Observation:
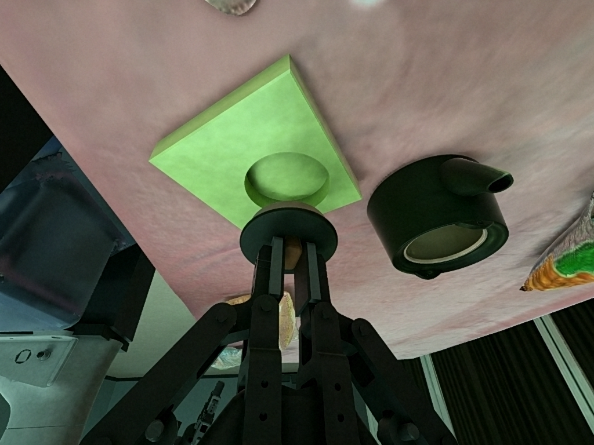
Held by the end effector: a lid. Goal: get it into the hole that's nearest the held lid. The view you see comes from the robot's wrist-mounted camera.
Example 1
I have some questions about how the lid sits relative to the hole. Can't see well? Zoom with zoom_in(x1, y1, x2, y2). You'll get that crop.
zoom_in(180, 110, 380, 310)
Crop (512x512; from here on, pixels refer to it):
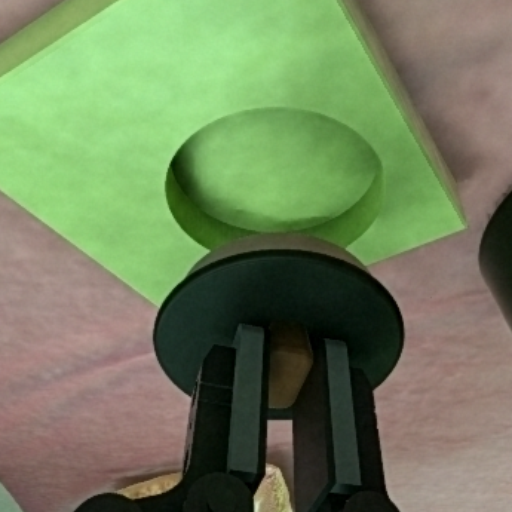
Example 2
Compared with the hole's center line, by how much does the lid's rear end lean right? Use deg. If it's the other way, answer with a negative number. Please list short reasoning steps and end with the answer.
Leading end at (279, 308)
20 mm back along its center line: (280, 369)
If it were straight, that would be at (280, 377)
The difference has a component of 0.4 px left
At about 4.24 px/mm, that's 0.4 / 4.24 = 0.1 mm
Its rear end leans asin(0.1 / 20) = 0° that way
Answer: 0
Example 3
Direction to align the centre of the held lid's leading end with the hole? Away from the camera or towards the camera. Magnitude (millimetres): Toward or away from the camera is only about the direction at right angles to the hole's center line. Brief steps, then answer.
Leading end at (279, 308), hole at (276, 196)
Gap along the axis ≈ 35.1 mm
Pushed straight in, it lands at (276, 209)
Its miss has a component of 12.0 px away from the camera
Scale that way ≈ 2.47 px/mm
Offset = 12.0 / 2.47 = 4.9 mm
Answer: towards, 4.9 mm
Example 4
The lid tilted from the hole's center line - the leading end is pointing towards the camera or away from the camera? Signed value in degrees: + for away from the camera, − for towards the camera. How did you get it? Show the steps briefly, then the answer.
Leading end at (279, 308)
20 mm back along its center line: (280, 369)
If it were straight, that would be at (280, 377)
The difference has a component of 6.6 px towards the camera
At about 2.09 px/mm, that's 6.6 / 2.09 = 3.2 mm
Its rear end leans asin(3.2 / 20) = 9° that way, so its leading end points away from the camera
Answer: 9
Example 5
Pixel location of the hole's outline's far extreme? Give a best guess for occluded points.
(278, 265)
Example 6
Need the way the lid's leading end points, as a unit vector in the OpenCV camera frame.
[-0.03, -0.70, 0.72]
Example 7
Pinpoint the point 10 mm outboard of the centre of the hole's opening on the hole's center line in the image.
(277, 223)
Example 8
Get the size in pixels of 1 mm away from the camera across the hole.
2.5
